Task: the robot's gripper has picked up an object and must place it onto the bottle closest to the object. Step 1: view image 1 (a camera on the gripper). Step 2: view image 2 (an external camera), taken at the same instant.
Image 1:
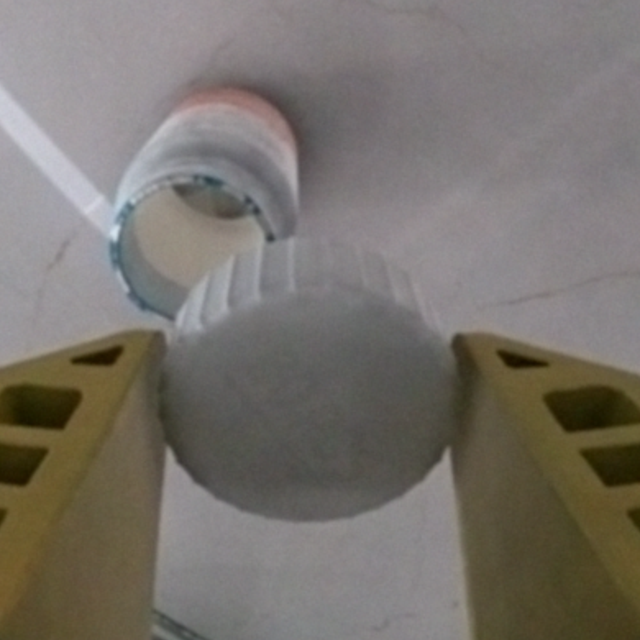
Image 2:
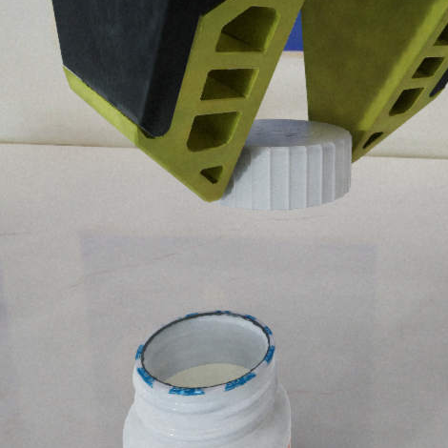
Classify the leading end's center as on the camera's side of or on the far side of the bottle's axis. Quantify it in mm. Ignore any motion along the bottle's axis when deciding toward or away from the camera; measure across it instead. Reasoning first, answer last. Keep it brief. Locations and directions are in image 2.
Image 2: leading end at [274, 185], bottle at [207, 345]
Image 1: leading end at [307, 361], bottle at [192, 257]
Let g be the gap along the axis, d the offset away from image 2's camera, and s the offset to the right in image 2
s ≈ 18.6 mm
In image 2 it looks 39.0 mm out along the axis: 0.83 g + 0.55 d - 0.04 s = 39.0
In image 1 it looks 9.6 mm out along the axis: 0.44 g - 0.87 d + 0.23 s = 9.6
Solving: g = 38.9 mm, d = 13.6 mm
=> 13.6 mm to the far side
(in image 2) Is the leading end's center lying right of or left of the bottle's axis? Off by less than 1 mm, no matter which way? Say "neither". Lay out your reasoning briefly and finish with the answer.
Leading end at [274, 185], bottle at [207, 345]
Gap along the axis ≈ 38.8 mm
Pushed straight on, it lands at [275, 312]
Its miss has a component of 68.4 px right
Scale that way ≈ 3.67 px/mm
Offset = 68.4 / 3.67 = 18.6 mm
=> right
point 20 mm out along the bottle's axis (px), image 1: [177, 303]
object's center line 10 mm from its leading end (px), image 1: [309, 400]
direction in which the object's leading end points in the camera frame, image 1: [-0.06, -0.31, 0.95]
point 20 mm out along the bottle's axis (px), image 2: [204, 275]
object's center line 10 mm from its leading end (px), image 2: [274, 149]
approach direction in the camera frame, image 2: [-0.02, 0.97, 0.23]
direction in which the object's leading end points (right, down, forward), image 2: [-0.02, 0.98, 0.22]
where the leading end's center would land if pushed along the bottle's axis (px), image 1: [304, 256]
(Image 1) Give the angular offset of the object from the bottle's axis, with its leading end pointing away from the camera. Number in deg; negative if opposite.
0
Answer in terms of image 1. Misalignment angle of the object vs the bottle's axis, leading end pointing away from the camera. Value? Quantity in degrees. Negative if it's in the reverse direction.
0
